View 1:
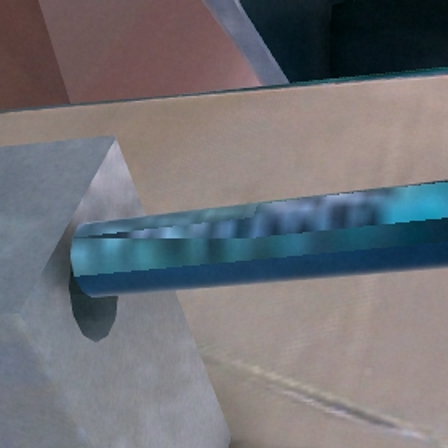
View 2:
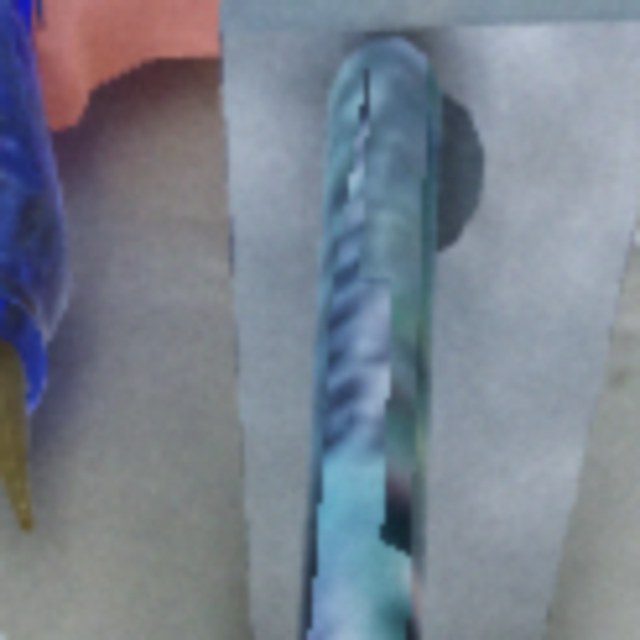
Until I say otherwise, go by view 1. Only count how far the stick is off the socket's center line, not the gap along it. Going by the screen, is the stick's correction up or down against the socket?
The correction is down on the screen.
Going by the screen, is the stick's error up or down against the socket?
The error is up on the screen.
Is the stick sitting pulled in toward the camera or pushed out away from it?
Pulled in toward the camera, 6.7 mm.
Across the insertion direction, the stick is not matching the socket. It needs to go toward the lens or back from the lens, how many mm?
Back from the lens, 6.7 mm.
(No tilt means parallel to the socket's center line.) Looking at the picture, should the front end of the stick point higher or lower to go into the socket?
higher
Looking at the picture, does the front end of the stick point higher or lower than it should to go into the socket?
lower
